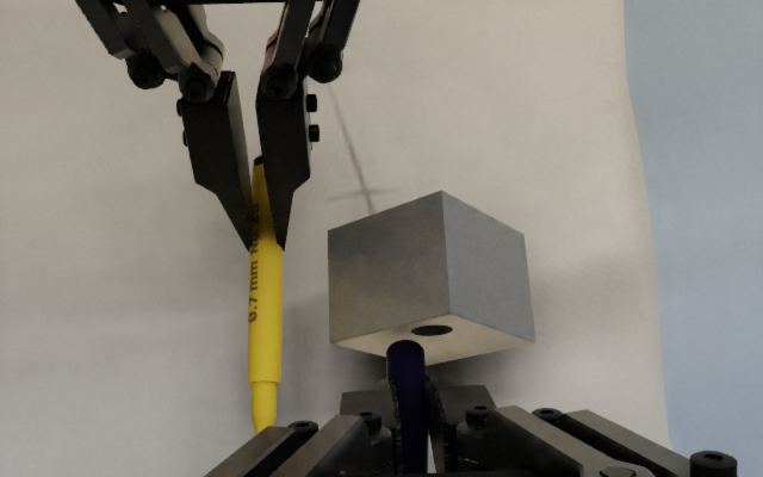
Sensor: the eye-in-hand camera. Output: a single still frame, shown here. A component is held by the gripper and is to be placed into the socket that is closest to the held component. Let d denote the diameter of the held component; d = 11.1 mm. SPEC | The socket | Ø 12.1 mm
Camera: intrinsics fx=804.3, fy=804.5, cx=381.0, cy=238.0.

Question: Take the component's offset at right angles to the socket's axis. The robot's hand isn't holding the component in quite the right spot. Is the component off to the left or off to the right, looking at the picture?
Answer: It's off to the left.

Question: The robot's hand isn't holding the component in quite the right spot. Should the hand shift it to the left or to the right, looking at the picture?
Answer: It should shift it to the right.

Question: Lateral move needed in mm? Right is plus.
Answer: 8.2 mm

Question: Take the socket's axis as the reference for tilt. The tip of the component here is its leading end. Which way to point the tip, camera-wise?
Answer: Toward the camera.

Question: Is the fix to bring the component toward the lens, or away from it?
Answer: Toward the lens, 2.5 mm.

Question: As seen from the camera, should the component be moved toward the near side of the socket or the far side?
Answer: near
